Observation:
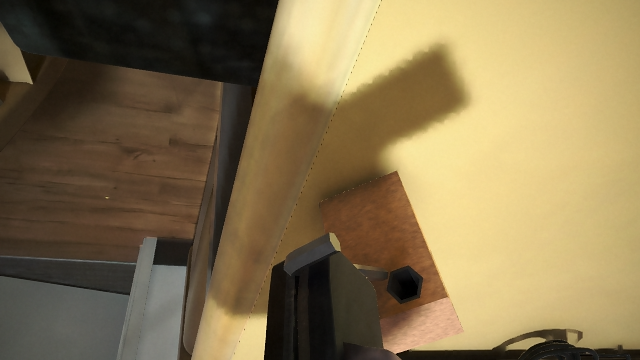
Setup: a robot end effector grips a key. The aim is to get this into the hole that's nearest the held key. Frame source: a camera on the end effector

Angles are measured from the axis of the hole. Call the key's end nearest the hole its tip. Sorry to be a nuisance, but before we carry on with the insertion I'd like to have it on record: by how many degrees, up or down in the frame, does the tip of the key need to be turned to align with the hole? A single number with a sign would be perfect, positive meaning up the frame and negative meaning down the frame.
-22°

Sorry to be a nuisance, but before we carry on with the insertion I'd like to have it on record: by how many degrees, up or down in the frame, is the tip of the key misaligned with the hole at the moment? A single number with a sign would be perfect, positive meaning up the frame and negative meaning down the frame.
+22°

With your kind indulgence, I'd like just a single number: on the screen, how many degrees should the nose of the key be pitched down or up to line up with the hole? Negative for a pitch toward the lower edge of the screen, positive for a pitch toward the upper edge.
-22°

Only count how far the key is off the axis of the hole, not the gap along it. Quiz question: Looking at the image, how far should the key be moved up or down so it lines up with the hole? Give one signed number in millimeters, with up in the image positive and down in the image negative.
-4.0 mm

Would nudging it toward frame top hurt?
Yes

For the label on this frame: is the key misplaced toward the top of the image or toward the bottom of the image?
Top

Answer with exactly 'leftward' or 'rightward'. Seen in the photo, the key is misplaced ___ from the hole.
leftward

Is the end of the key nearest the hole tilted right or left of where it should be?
right

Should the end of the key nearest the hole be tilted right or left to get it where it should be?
left

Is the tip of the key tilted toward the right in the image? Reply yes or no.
yes
